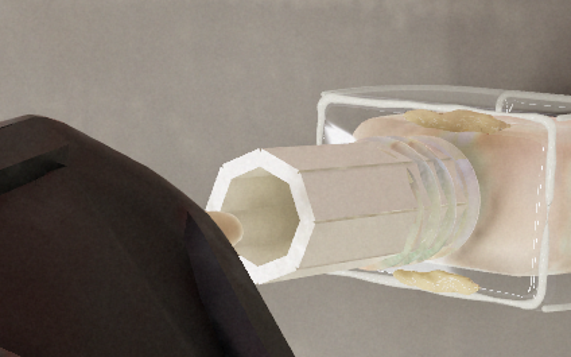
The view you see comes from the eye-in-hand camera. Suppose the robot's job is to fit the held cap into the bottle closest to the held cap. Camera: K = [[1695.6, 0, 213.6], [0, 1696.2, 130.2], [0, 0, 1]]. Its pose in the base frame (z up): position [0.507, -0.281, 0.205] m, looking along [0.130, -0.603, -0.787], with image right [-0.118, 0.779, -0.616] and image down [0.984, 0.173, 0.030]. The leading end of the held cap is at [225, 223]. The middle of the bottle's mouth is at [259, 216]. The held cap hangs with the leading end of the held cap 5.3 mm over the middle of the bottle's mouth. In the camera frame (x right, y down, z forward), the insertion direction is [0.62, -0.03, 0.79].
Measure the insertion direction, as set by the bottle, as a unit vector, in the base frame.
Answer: [0.00, 0.00, -1.00]
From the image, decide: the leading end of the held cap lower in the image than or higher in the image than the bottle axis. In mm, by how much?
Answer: 0 mm
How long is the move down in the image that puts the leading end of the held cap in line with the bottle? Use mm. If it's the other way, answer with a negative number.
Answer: 0
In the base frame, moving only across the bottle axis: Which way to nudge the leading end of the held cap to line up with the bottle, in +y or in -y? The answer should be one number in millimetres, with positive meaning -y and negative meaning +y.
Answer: 1
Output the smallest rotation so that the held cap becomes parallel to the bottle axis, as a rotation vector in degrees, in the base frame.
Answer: [20, -2, 0]
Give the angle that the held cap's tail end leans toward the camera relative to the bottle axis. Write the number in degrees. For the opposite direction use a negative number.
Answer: 19
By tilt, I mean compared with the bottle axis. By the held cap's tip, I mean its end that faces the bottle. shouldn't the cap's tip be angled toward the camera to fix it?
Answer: yes
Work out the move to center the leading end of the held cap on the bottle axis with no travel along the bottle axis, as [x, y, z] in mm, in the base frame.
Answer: [-0.1, -0.6, 0.0]
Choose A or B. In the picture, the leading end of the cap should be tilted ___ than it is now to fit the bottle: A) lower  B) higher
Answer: A
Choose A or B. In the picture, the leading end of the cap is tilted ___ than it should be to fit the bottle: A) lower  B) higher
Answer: B
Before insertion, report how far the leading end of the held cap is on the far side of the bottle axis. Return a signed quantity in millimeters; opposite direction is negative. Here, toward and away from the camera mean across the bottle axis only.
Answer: -1
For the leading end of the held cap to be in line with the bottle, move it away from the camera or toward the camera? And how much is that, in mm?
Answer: away, 1 mm
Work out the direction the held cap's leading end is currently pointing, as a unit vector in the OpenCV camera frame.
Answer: [0.31, -0.13, 0.94]
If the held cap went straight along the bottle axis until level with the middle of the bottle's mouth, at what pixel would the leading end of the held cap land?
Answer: [264, 218]
